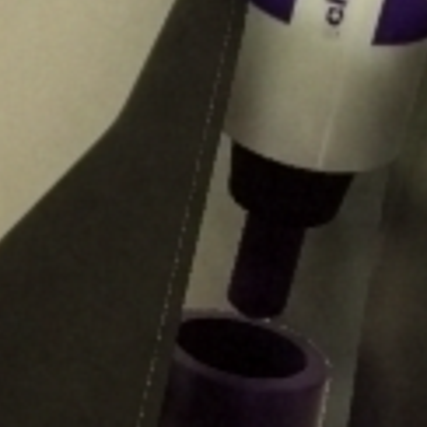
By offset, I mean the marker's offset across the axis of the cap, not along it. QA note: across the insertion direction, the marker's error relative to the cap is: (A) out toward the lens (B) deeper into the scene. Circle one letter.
B
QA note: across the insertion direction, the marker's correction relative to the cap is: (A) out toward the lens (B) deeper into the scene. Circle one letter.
A
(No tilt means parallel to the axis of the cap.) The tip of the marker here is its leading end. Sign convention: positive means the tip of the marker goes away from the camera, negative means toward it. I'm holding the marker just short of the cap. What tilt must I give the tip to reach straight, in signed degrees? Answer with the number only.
-10
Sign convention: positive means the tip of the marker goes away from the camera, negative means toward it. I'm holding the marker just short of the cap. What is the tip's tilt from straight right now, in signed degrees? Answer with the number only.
10
